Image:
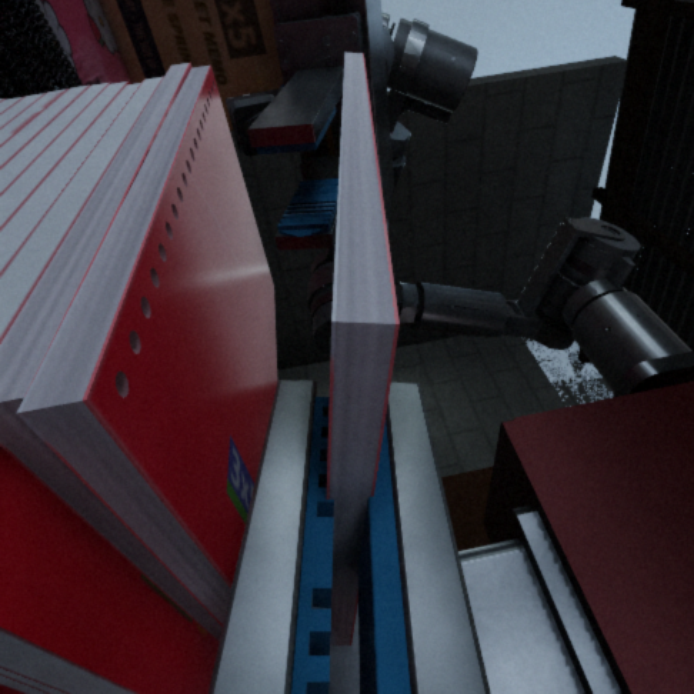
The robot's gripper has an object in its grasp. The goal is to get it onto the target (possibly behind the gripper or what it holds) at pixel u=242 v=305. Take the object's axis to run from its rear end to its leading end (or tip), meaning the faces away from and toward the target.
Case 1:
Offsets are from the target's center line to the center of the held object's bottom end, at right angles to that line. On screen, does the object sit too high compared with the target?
Yes
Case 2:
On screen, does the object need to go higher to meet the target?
No
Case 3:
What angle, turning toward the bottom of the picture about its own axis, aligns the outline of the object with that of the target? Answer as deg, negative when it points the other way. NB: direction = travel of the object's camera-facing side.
1
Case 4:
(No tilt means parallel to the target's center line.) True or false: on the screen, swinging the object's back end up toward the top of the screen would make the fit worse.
False
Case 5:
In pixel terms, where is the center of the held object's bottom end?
(335, 285)
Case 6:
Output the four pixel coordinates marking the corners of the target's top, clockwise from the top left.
(211, 63), (274, 286), (288, 661), (82, 400)
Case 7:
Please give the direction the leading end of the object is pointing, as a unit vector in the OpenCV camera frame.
[-1.00, -0.04, -0.06]
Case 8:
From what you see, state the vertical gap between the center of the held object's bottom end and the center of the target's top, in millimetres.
23.3 mm
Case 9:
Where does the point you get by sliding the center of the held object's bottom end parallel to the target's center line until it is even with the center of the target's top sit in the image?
(241, 302)
